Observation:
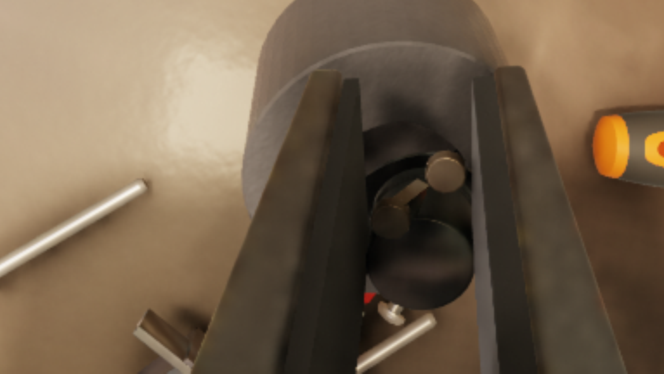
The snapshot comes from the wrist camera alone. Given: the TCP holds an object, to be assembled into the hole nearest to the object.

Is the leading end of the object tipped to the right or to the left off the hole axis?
Right

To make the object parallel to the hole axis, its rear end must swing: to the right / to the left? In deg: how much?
Right, 8°

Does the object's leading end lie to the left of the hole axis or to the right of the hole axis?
Right

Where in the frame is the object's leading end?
[425, 211]

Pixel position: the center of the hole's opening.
[396, 178]

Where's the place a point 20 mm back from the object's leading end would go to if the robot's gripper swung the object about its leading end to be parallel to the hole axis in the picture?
[442, 305]

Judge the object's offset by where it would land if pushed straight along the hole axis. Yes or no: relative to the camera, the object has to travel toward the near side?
No

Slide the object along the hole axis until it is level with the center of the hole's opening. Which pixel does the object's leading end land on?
[417, 165]

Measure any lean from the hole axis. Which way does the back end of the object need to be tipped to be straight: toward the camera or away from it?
The back end needs to be tipped away from the camera.

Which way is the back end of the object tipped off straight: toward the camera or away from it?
The back end is tipped toward the camera.
